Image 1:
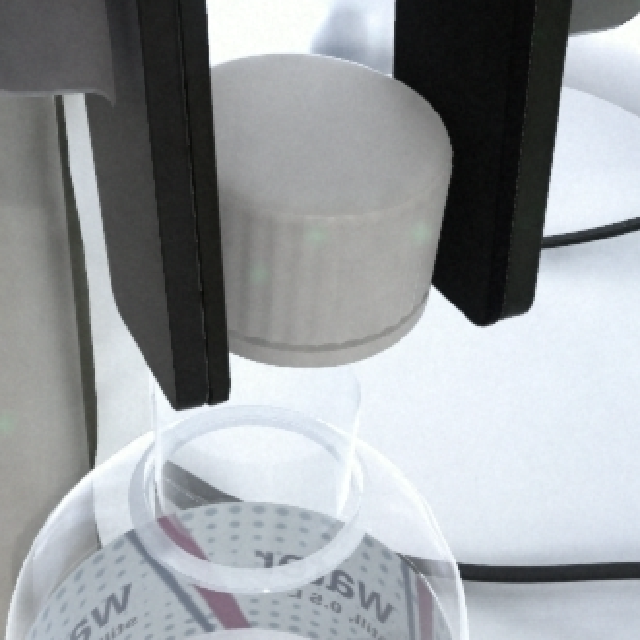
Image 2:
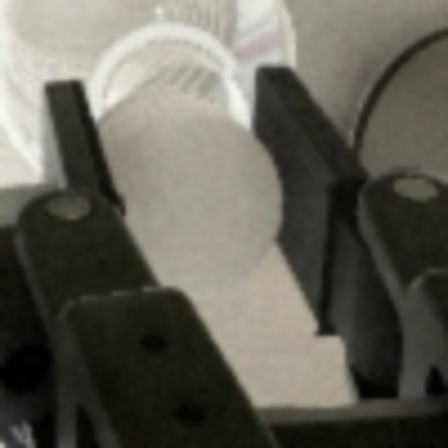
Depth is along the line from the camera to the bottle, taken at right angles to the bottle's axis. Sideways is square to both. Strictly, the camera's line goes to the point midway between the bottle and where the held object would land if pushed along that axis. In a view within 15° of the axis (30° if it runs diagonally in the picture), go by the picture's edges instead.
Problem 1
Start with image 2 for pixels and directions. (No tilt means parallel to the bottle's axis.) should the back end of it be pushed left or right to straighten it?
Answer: left
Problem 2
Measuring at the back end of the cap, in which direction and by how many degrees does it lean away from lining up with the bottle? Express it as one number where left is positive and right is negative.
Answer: -4°
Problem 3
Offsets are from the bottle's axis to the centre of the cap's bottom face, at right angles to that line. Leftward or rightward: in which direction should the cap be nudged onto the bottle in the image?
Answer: Rightward
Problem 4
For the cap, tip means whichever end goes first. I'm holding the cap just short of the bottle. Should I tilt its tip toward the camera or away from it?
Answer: Toward the camera.
